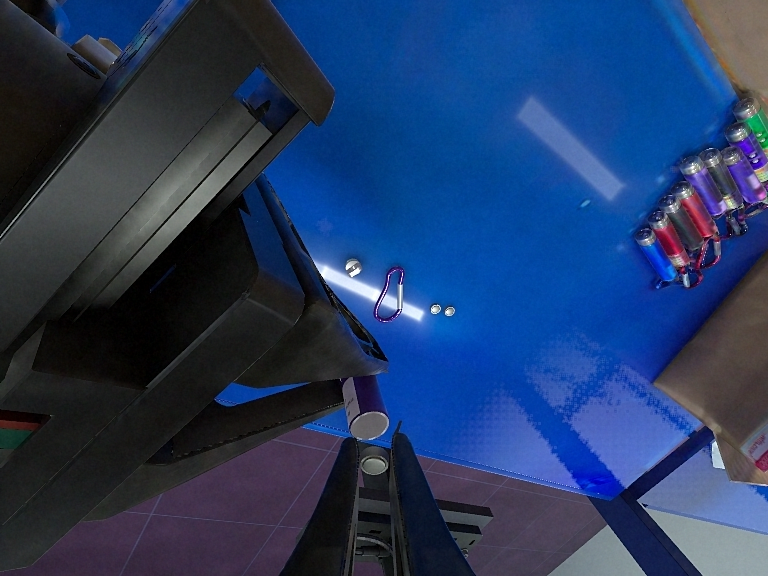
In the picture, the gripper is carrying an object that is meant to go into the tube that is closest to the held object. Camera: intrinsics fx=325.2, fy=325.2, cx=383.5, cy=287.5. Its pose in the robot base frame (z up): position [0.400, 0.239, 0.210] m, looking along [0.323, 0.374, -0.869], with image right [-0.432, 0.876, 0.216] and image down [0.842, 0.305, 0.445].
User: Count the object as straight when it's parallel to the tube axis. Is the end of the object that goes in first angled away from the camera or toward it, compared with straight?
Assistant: away
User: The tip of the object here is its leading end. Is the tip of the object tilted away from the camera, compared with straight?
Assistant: Yes
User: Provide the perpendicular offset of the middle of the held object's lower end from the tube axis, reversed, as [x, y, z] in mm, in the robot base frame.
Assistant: [-5.6, -2.9, 0.0]
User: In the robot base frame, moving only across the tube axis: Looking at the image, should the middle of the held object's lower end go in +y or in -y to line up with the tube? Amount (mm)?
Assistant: 2.9 mm -y
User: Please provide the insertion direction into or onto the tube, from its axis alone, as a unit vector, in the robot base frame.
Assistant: [0.00, 0.00, -1.00]
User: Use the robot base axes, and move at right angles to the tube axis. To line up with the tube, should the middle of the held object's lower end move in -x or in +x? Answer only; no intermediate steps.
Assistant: -x
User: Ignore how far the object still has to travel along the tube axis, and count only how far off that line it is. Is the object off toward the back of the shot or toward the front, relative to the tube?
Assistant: Toward the back
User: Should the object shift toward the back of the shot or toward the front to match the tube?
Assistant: Toward the front
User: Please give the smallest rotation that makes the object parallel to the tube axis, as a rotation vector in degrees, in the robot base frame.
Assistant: [-12, -2, 0]
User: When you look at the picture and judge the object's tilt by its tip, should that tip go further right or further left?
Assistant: The tip should go further left.
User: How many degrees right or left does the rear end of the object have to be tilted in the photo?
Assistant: 11.1° right.
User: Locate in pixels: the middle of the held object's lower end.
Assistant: (374, 456)
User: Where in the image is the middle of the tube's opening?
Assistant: (369, 426)
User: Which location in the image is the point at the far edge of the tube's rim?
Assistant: (372, 437)
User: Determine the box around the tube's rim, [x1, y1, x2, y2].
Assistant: [352, 413, 386, 438]
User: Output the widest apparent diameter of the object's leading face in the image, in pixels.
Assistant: 29
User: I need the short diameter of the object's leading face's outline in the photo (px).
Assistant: 21
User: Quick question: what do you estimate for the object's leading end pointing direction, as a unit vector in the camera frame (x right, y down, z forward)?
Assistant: [-0.01, -0.39, 0.92]
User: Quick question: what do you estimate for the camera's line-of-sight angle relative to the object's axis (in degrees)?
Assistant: 50.4
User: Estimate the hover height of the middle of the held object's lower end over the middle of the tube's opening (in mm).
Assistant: 5.9
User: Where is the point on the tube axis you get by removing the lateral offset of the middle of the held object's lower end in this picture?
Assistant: (373, 442)
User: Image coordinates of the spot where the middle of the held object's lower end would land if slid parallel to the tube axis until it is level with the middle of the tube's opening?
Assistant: (370, 439)
